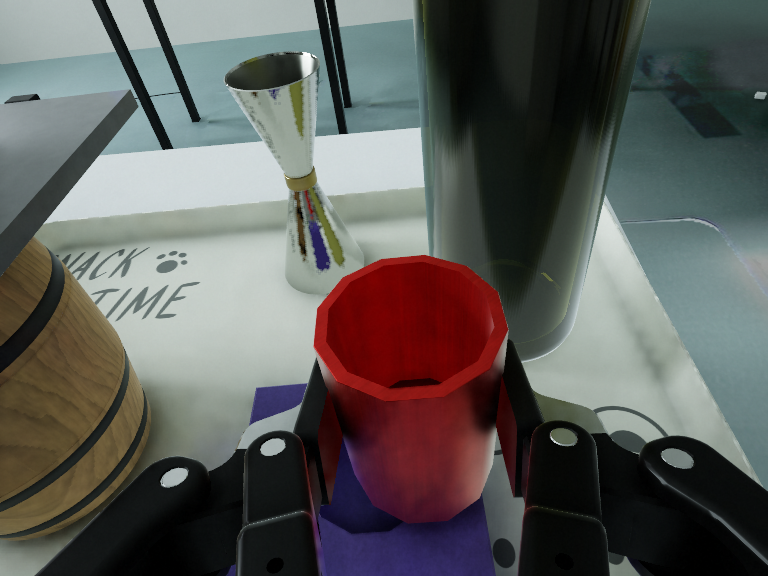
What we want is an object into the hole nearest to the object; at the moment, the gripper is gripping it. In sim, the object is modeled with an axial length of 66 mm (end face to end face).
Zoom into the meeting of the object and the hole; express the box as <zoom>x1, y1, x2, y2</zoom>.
<zoom>160, 136, 600, 576</zoom>
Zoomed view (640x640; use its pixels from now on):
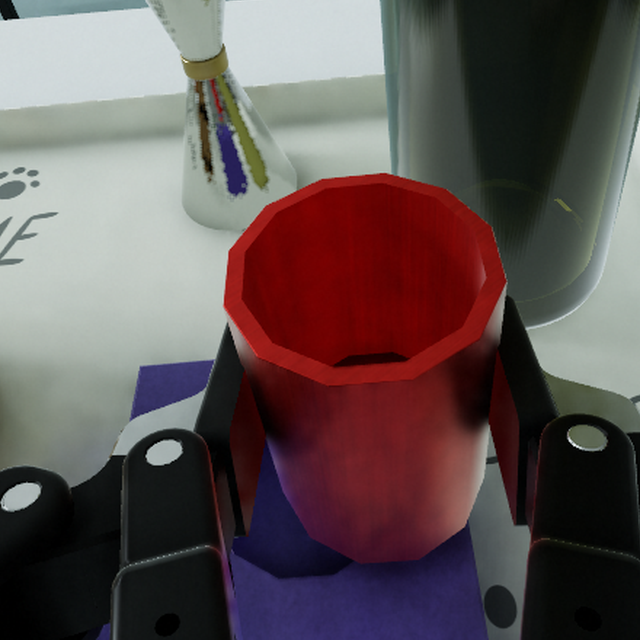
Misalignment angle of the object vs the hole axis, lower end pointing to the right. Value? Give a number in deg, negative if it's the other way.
-1
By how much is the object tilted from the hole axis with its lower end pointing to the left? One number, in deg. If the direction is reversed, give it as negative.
1
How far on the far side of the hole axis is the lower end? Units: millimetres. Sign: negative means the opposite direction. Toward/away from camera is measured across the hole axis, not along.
-4.4
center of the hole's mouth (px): (305, 476)
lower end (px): (380, 460)
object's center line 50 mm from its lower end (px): (367, 325)
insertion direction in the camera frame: [0.11, 0.71, 0.70]
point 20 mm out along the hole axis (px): (293, 435)
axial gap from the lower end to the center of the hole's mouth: 8.8 mm
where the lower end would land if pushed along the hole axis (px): (382, 477)
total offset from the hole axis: 18.3 mm
